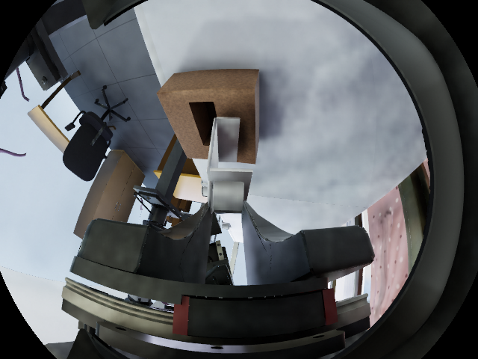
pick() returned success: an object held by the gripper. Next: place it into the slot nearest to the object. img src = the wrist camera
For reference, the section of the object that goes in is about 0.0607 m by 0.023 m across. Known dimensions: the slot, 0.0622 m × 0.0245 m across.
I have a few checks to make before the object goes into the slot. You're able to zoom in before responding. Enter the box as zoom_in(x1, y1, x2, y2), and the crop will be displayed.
zoom_in(110, 20, 320, 230)
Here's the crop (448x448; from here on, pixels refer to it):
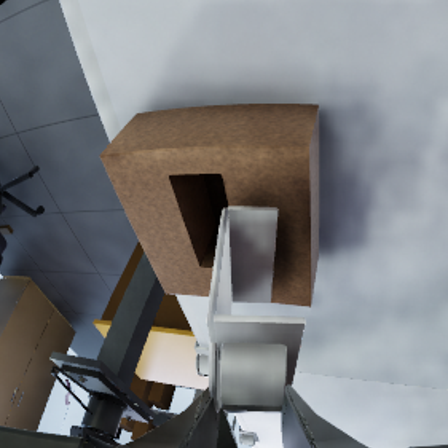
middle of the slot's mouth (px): [208, 226]
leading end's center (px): [249, 257]
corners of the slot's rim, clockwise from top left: [167, 175], [221, 173], [243, 270], [199, 267]
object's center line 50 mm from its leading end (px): [245, 347]
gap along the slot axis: 8.3 mm
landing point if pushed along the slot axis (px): [253, 245]
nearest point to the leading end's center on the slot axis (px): [203, 239]
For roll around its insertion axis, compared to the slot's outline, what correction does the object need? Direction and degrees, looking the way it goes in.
Counterclockwise 7°
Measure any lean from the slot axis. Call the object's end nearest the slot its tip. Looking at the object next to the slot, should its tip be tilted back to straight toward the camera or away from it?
Its tip should be tilted back toward the camera.
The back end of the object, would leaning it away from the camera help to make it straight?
Yes
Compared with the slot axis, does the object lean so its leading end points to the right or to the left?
left
